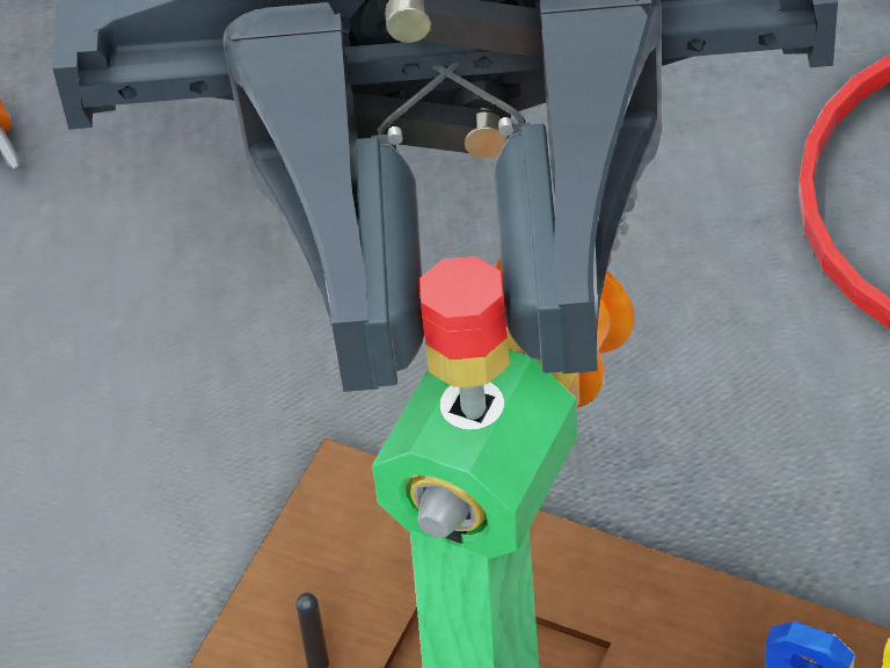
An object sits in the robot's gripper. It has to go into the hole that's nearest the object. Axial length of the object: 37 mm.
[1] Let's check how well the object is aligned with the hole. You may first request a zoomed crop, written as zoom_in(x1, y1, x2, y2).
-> zoom_in(390, 290, 560, 460)
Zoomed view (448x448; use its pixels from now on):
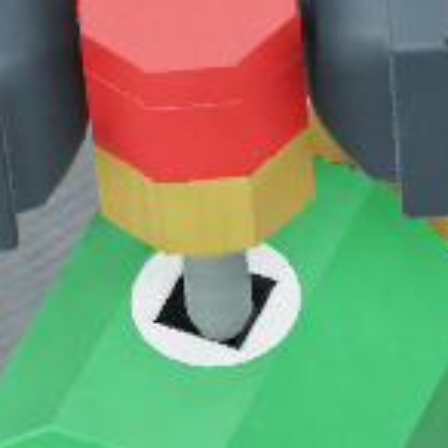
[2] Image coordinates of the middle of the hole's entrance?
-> (215, 299)
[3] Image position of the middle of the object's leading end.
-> (221, 325)
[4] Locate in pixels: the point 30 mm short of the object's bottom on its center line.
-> (193, 55)
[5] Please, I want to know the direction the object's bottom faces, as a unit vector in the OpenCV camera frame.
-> [0.08, 0.69, 0.72]
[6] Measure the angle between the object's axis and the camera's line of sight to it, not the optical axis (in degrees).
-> 42°
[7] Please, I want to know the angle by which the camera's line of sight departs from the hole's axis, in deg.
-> 37°
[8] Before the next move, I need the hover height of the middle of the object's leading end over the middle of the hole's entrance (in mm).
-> 0.6 mm
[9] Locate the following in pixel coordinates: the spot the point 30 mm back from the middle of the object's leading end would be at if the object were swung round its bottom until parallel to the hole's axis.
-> (199, 80)
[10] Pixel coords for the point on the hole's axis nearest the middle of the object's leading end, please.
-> (214, 294)
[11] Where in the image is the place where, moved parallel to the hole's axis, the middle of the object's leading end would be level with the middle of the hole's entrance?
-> (222, 329)
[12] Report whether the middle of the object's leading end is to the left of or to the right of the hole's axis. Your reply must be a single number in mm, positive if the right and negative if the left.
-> 0.3
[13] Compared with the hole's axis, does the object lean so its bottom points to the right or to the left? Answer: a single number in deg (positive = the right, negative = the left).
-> 1
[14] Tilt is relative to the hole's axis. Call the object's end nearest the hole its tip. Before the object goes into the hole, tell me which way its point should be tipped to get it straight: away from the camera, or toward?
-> Away
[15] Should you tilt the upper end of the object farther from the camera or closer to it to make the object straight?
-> closer
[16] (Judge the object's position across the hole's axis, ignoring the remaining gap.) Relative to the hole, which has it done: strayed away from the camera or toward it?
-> toward
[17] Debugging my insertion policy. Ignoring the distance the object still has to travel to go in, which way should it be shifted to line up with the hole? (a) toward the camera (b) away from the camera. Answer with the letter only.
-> b
